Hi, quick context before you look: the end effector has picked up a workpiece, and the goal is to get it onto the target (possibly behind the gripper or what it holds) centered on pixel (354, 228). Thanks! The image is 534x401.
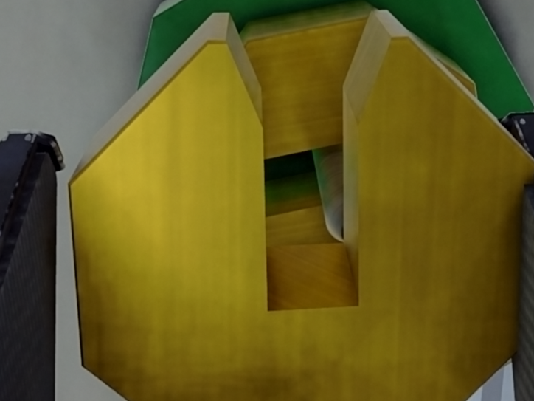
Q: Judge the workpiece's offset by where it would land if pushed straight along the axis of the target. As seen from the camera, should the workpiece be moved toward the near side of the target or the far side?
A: far
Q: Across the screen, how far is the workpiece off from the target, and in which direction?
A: 4 mm to the left
